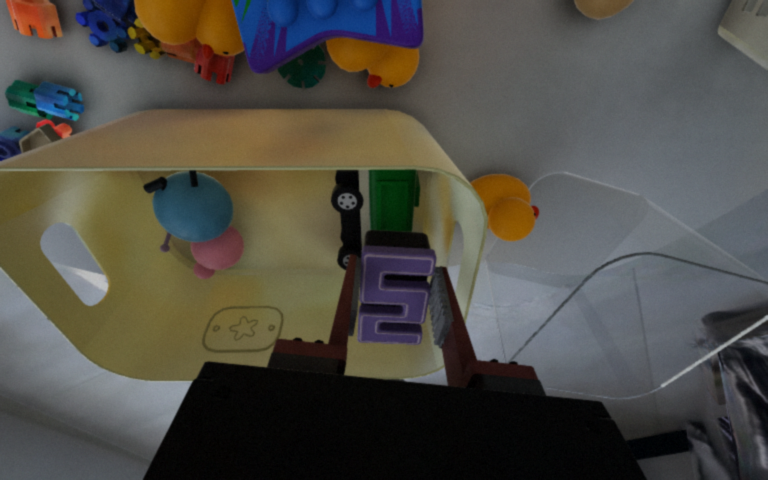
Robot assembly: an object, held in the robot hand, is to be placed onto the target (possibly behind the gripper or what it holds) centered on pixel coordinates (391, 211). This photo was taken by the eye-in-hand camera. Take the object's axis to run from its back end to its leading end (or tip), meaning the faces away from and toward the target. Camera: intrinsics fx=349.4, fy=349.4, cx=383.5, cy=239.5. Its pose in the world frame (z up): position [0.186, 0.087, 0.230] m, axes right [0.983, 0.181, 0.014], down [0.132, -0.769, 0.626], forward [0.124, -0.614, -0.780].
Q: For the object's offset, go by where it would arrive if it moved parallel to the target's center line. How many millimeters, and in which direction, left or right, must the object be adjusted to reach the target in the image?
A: 1.7 mm, right

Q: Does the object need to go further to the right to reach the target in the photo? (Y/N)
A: Y

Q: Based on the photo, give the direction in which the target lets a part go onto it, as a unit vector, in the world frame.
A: [0.00, 0.00, -1.00]

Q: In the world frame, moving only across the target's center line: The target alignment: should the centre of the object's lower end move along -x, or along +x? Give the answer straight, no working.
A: -x

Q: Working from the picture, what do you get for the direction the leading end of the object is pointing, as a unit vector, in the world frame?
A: [0.02, -0.13, -0.99]

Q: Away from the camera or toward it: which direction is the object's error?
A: Away from the camera.

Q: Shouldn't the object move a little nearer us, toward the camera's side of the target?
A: Yes

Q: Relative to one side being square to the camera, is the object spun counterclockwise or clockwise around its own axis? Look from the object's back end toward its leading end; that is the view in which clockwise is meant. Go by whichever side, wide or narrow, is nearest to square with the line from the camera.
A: Clockwise

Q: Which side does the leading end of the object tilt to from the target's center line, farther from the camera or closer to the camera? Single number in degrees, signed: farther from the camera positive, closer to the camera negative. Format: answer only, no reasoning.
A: +7

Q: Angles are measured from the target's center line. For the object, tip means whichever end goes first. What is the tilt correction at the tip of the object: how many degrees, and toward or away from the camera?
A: 7° toward the camera

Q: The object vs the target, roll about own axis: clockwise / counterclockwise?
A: Clockwise

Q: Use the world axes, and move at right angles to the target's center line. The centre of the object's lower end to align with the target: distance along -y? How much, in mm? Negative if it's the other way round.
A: -28.7
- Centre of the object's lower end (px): [392, 272]
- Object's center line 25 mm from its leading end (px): [393, 297]
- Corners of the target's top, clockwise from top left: [376, 180], [409, 180], [405, 238], [376, 238]
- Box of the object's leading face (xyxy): [362, 228, 426, 310]
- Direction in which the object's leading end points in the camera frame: [-0.02, -0.52, 0.85]
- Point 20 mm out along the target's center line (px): [392, 230]
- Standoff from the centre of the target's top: 26.3 mm
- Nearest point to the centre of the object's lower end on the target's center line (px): [393, 236]
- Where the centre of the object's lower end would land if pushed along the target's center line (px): [390, 246]
